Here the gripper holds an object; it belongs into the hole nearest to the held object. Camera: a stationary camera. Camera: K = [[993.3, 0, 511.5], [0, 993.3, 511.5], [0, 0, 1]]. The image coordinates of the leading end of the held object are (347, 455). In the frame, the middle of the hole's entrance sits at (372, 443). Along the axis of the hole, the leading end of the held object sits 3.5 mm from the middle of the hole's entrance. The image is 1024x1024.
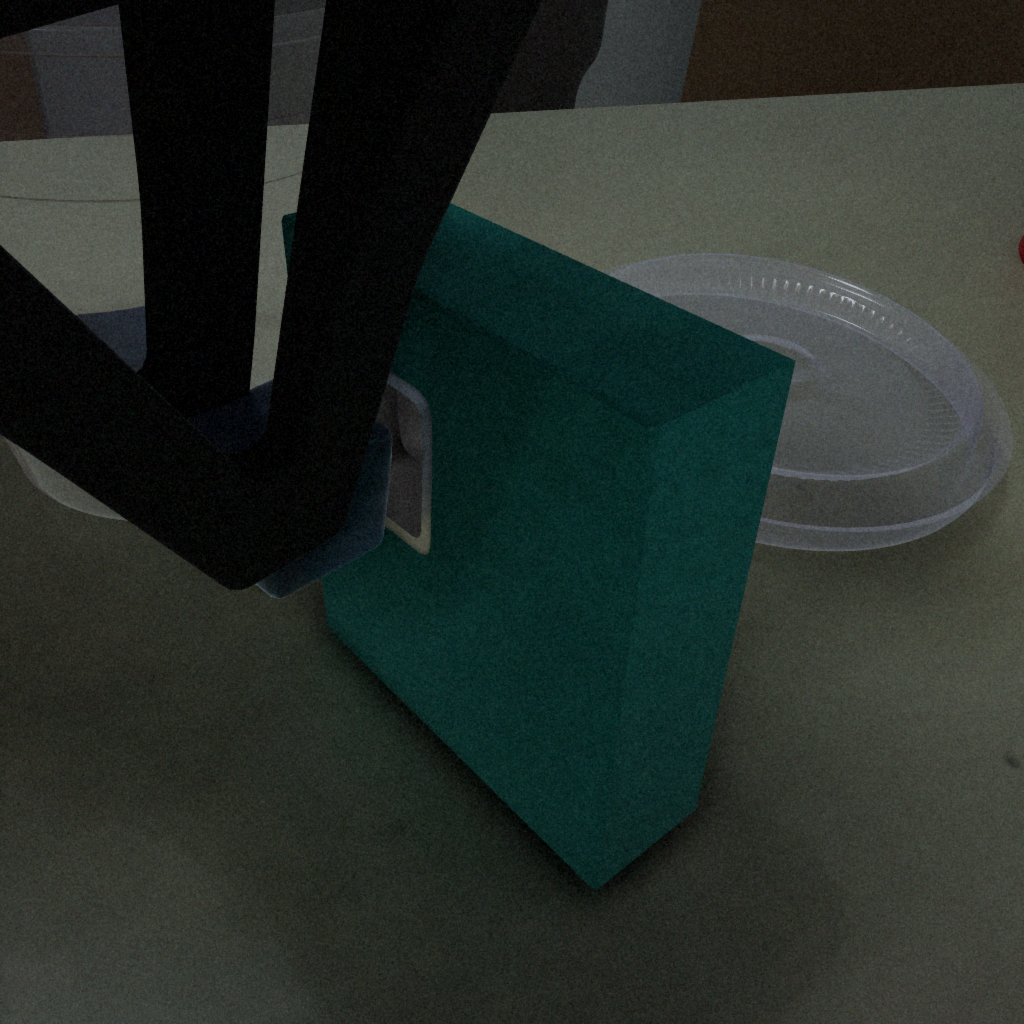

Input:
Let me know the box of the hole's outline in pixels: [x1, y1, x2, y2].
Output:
[319, 337, 425, 549]

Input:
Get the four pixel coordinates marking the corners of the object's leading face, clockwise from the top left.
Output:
(296, 363), (399, 425), (397, 545), (303, 480)

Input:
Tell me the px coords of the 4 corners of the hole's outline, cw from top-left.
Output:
(319, 337), (421, 406), (425, 549), (332, 473)

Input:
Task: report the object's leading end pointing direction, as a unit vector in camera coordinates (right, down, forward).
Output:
[0.66, -0.41, 0.62]

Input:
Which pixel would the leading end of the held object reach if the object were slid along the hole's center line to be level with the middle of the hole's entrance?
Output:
(371, 445)

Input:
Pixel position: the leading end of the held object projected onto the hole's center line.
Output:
(348, 453)

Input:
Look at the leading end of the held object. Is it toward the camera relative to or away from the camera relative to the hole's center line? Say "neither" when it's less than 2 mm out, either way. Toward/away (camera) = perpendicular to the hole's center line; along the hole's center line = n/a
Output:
neither

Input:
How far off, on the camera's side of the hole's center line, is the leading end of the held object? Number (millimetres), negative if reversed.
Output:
-0.6

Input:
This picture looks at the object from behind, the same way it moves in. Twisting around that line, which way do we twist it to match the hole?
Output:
Counterclockwise.

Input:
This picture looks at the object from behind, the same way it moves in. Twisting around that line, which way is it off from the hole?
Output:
Clockwise.

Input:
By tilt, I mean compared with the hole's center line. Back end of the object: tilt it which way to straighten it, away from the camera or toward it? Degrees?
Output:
Away from the camera, 7°

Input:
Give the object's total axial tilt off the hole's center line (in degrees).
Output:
8 degrees
